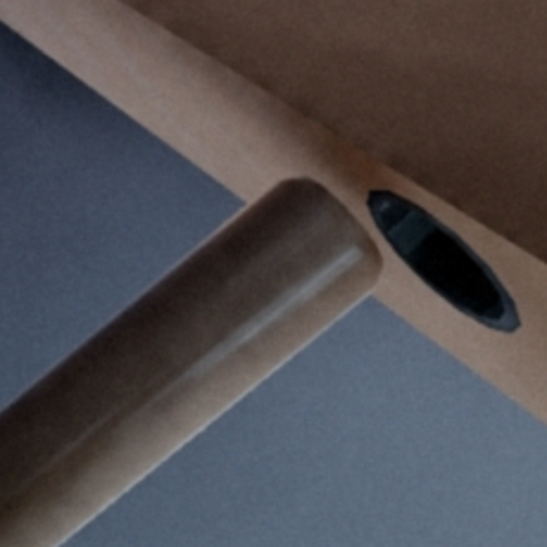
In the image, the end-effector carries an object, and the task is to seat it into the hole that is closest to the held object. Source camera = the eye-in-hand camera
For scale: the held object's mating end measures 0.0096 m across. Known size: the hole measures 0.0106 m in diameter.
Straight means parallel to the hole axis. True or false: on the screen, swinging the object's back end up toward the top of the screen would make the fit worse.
True
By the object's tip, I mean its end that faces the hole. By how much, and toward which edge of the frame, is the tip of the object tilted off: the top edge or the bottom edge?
3° toward the bottom edge
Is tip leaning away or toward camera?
toward
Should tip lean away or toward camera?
away
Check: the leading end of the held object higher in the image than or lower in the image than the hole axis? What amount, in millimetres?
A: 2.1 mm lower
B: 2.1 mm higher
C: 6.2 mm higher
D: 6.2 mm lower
C
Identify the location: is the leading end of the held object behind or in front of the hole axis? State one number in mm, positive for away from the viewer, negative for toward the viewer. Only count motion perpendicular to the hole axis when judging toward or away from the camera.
-2.0
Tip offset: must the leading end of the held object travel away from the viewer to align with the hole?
yes
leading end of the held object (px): x=340, y=221
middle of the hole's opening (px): x=440, y=261
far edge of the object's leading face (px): x=331, y=233
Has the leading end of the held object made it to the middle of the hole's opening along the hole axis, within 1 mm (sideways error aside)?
no
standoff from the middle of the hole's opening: 3.2 mm
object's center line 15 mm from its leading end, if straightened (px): x=171, y=373
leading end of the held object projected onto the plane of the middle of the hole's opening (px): x=377, y=188
